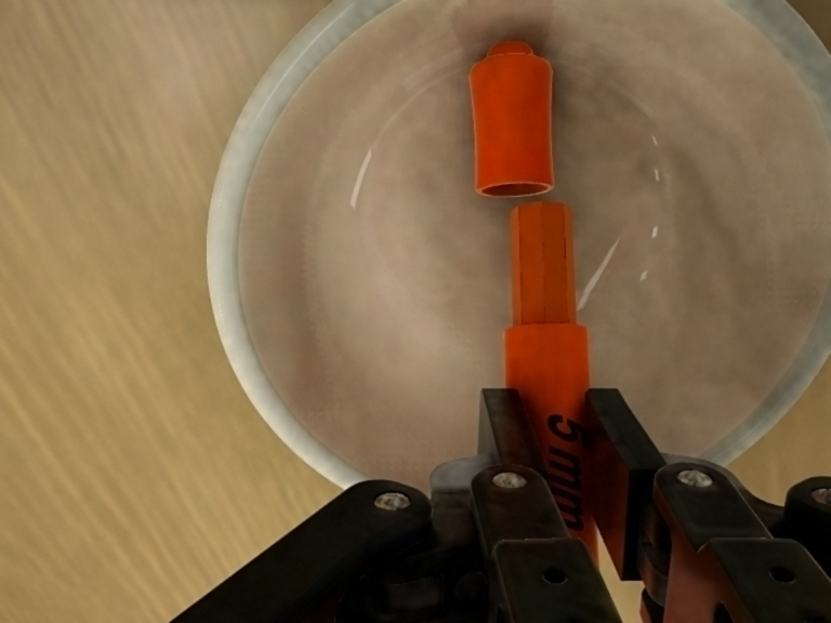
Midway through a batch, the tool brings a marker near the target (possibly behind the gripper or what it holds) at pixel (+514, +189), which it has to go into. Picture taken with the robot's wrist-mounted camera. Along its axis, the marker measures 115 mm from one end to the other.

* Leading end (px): (540, 211)
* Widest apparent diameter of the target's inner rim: 66 px
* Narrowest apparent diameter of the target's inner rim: 12 px
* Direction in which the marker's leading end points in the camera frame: [0.00, -0.98, 0.22]
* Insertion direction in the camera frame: [-0.03, -1.00, 0.05]
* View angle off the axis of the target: 79°
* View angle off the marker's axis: 71°
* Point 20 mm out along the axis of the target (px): (517, 277)
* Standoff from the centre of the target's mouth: 5.7 mm
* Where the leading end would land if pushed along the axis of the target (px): (539, 185)
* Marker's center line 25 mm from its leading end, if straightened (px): (544, 324)
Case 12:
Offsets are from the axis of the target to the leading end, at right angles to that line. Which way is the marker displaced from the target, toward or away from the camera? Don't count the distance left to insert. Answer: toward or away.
toward
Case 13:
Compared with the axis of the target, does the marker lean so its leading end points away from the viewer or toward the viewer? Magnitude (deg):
10° away
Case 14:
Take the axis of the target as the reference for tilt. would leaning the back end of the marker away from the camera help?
yes
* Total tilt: 10°
